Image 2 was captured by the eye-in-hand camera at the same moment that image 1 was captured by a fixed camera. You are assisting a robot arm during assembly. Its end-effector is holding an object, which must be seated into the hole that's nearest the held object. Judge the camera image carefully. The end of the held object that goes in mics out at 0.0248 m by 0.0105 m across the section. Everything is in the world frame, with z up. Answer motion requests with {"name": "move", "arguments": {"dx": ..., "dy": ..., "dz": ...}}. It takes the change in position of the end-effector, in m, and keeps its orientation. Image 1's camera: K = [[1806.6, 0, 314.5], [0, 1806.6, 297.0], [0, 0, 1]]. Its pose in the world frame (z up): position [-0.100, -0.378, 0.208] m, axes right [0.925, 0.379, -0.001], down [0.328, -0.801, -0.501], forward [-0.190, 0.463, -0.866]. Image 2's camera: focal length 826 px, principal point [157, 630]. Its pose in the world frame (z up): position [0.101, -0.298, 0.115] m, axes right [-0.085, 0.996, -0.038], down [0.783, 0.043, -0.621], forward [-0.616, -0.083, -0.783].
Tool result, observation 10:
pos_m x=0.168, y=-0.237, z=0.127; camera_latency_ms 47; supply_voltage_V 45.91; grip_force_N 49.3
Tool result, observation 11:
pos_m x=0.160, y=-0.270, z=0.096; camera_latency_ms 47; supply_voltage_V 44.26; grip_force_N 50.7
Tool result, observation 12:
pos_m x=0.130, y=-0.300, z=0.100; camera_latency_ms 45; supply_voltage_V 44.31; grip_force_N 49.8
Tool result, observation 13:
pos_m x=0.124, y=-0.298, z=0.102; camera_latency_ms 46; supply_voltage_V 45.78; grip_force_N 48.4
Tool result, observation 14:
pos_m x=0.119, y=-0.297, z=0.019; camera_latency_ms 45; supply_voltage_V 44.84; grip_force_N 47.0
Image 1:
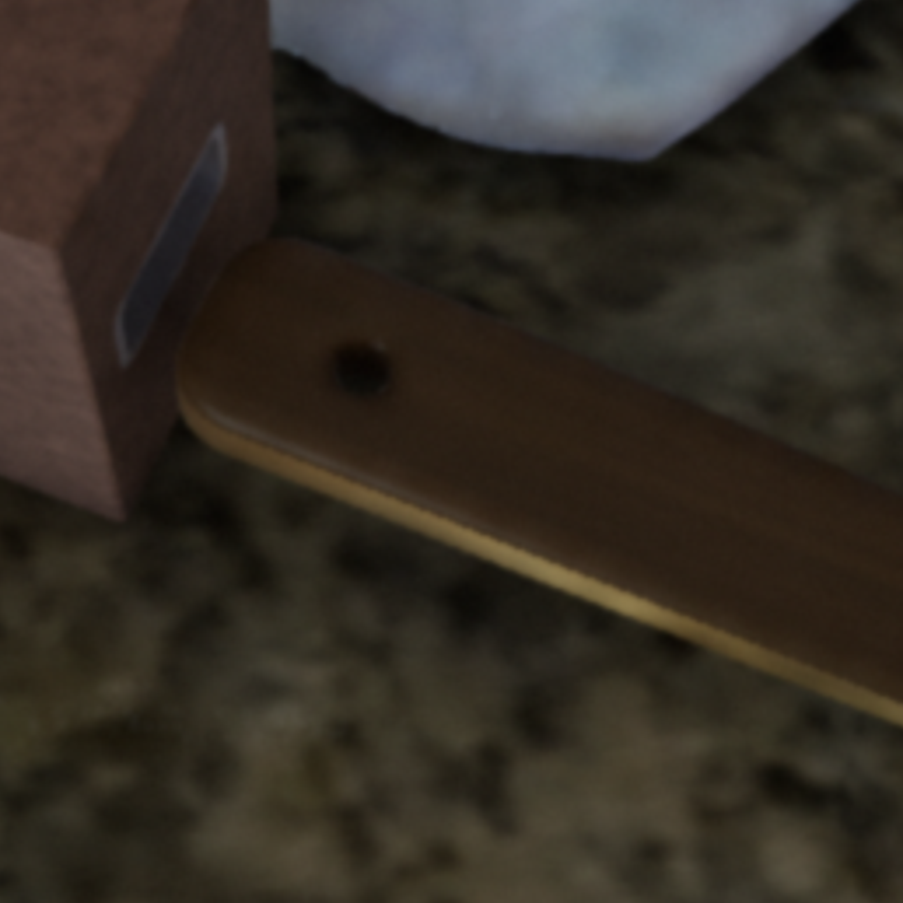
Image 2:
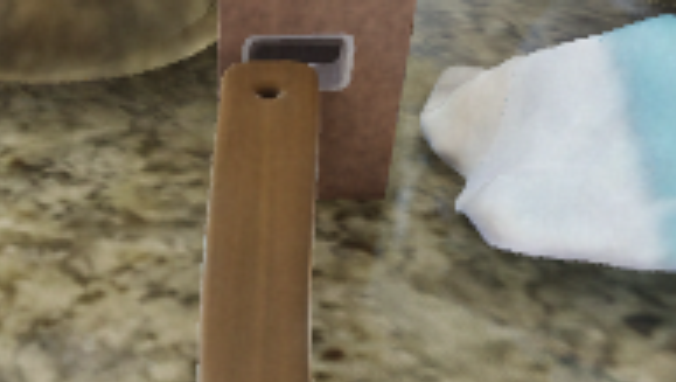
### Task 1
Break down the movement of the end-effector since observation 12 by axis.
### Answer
x=-0.011, y=0.003, z=-0.081
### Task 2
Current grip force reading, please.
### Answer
47.0 N
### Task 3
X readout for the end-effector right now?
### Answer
0.119
